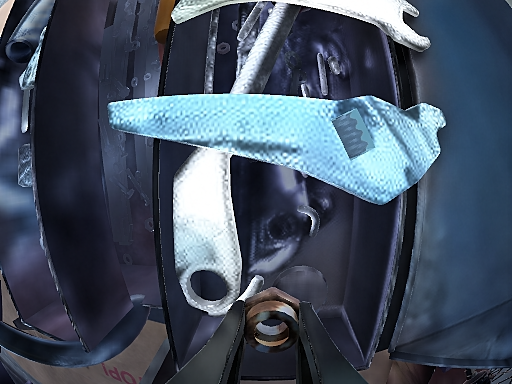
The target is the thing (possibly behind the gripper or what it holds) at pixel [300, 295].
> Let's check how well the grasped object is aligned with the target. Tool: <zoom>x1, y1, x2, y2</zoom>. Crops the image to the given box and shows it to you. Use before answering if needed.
<zoom>200, 190, 390, 380</zoom>
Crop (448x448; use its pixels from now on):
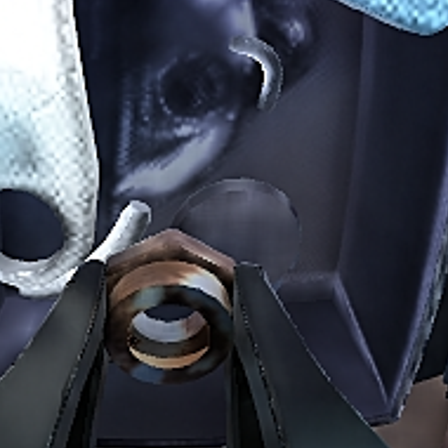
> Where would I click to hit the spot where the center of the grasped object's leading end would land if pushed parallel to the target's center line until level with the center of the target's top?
[166, 241]
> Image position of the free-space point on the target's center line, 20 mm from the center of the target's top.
[251, 299]
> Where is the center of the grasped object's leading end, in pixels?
[169, 290]
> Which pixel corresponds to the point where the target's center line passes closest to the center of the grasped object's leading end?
[251, 297]
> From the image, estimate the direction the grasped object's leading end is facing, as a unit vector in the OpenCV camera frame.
[0.07, -0.01, 1.00]
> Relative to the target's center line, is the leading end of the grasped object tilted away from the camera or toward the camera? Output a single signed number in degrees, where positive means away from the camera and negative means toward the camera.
+4.5
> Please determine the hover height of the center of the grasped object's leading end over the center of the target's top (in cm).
1.95
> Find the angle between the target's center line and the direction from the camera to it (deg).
32.3
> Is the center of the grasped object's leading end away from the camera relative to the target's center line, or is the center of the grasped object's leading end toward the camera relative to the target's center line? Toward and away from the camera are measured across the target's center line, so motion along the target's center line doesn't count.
Toward
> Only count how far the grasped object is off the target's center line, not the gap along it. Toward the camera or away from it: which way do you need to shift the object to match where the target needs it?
Away
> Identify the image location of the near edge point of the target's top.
[228, 192]
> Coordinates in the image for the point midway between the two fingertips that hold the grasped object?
[169, 283]
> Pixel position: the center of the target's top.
[237, 249]
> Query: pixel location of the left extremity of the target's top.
[171, 261]
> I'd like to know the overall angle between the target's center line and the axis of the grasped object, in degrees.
4.6
